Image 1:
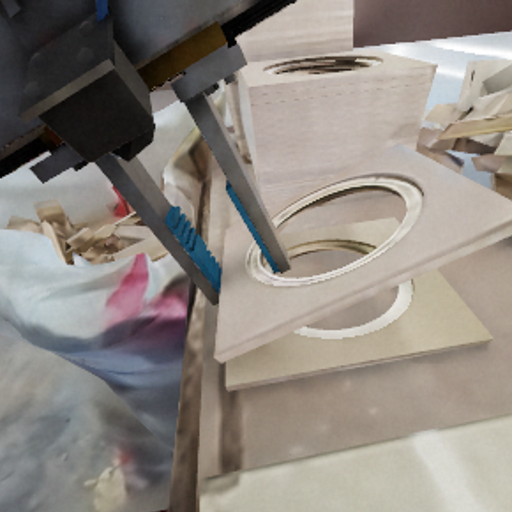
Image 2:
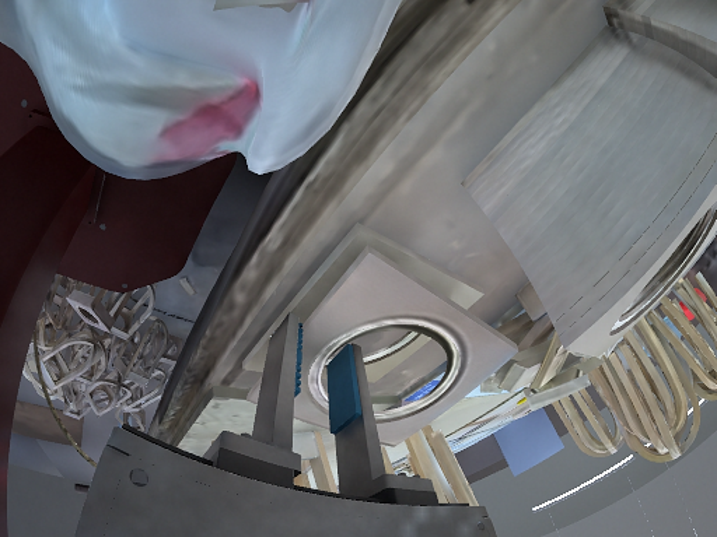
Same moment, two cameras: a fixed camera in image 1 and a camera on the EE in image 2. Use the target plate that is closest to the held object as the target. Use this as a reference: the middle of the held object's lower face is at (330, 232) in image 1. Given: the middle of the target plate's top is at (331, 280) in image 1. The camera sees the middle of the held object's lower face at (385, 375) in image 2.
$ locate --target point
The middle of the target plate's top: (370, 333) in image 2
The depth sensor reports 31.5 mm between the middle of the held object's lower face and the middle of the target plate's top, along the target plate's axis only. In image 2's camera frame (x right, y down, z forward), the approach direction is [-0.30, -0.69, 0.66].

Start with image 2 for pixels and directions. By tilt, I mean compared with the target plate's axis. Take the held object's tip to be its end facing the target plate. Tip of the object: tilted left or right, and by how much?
Right by 7°
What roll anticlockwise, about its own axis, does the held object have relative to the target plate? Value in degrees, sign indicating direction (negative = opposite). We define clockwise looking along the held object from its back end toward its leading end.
0
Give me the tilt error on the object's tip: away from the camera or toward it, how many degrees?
Away from the camera, 19°
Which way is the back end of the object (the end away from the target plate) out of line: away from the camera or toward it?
Toward it
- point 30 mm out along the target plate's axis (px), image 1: (331, 234)
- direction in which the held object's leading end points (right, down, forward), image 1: [0.40, 0.69, 0.60]
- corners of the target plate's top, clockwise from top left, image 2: (360, 229), (485, 293), (374, 382), (241, 369)
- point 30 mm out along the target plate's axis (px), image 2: (386, 372)
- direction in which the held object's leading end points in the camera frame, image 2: [-0.10, -0.50, 0.86]
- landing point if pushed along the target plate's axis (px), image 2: (368, 333)
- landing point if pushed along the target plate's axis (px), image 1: (330, 281)
